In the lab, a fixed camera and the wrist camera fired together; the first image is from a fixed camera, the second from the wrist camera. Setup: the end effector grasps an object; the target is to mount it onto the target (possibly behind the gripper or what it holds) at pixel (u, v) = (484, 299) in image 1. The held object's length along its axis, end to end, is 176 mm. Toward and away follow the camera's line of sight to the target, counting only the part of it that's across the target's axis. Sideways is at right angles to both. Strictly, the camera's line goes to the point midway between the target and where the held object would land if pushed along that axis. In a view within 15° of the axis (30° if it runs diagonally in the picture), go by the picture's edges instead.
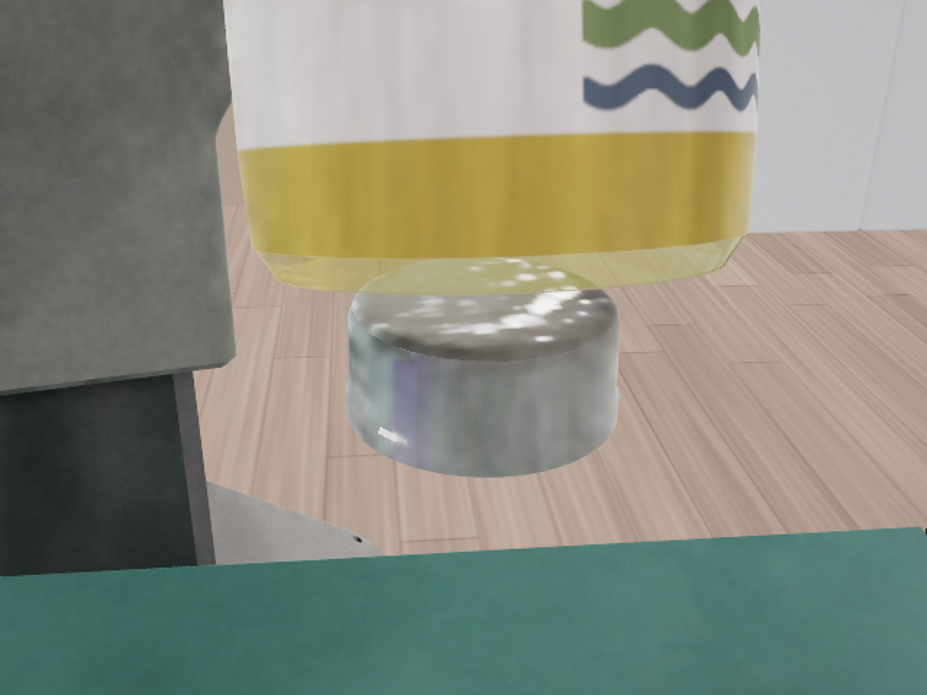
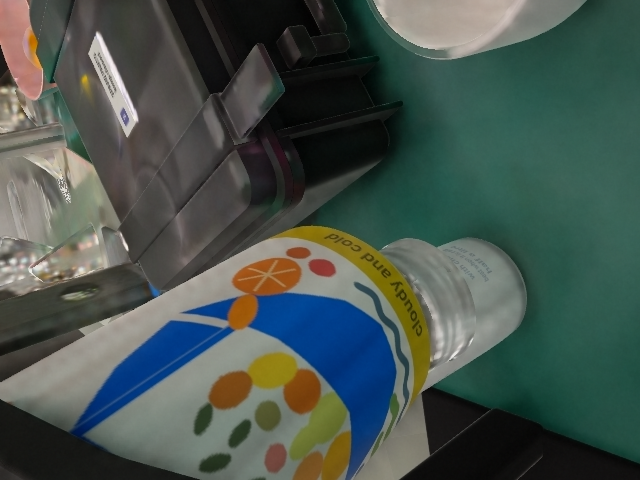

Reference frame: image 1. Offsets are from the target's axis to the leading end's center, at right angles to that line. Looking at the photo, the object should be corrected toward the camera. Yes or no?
No
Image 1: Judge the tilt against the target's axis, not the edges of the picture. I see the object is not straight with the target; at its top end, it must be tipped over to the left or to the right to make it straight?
It must be tipped to the right.
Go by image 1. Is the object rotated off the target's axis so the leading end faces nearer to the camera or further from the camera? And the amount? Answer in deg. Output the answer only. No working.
15 deg nearer
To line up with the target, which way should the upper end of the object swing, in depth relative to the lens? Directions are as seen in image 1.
Toward the lens
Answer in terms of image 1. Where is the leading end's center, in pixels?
[498, 265]
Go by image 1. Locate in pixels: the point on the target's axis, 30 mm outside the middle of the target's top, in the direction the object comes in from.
[489, 88]
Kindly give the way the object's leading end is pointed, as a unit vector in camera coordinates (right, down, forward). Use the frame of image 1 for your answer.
[0.03, 0.98, 0.18]
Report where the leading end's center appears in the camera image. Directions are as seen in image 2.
[340, 318]
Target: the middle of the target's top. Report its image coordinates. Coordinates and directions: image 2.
[385, 320]
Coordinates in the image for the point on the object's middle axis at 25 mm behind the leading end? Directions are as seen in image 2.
[292, 359]
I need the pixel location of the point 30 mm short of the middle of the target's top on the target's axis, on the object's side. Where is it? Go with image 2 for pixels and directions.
[309, 360]
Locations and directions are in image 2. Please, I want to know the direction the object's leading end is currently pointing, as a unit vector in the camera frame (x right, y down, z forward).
[0.56, -0.35, 0.75]
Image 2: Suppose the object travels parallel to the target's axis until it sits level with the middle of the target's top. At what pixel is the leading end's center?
[361, 308]
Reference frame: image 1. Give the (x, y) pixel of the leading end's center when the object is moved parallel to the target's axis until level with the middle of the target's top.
[496, 327]
